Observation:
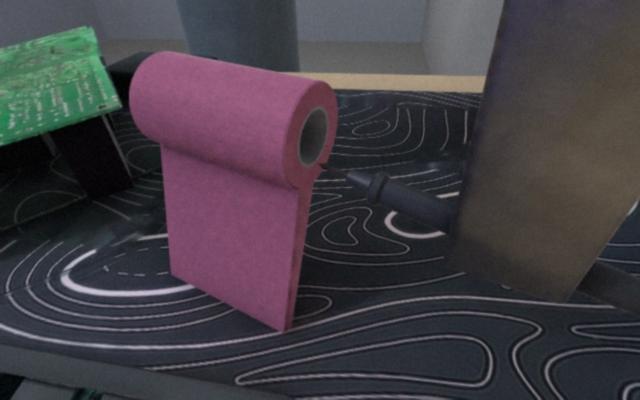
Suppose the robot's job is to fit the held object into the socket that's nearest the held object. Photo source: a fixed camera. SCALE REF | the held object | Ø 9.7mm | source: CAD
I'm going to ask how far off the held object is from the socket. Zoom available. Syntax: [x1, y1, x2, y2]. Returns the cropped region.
[280, 30, 480, 230]
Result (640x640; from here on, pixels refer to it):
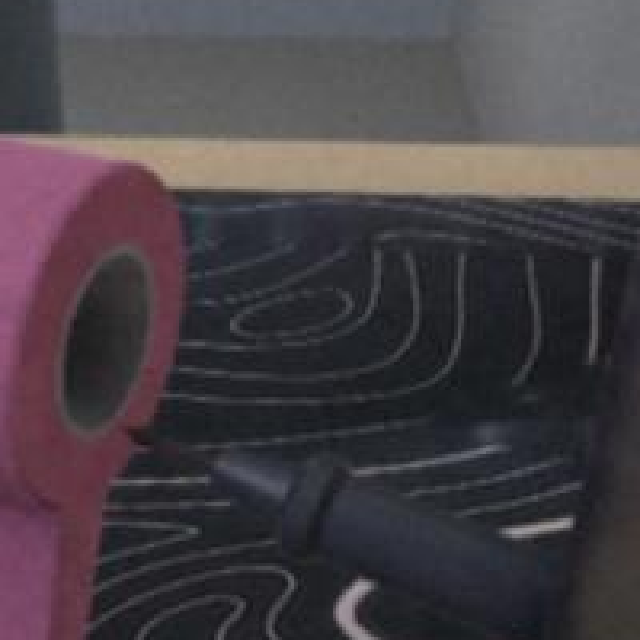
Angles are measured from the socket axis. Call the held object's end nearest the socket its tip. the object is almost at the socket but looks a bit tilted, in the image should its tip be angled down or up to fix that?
its tip should be angled down.
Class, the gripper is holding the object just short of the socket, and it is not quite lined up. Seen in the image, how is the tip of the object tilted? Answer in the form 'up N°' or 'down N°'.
up 6°
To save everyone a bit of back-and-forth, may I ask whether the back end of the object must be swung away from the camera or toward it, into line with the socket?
Toward
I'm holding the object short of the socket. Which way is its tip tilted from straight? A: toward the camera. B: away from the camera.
A
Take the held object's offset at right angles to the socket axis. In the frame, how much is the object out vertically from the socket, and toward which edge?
6.8 mm, toward the bottom edge
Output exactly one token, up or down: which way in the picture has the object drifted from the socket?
down
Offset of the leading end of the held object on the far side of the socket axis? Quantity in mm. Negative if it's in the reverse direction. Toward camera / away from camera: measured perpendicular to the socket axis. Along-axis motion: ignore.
+4.6
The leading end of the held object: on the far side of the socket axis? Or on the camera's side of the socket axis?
Far side
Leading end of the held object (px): (122, 427)
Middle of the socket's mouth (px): (108, 344)
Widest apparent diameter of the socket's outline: 180 px
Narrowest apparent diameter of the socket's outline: 77 px
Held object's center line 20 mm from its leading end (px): (324, 511)
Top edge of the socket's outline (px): (132, 256)
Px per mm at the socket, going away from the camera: 5.0
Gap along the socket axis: 1.3 mm
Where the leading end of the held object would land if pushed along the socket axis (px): (109, 423)
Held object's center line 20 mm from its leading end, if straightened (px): (329, 488)
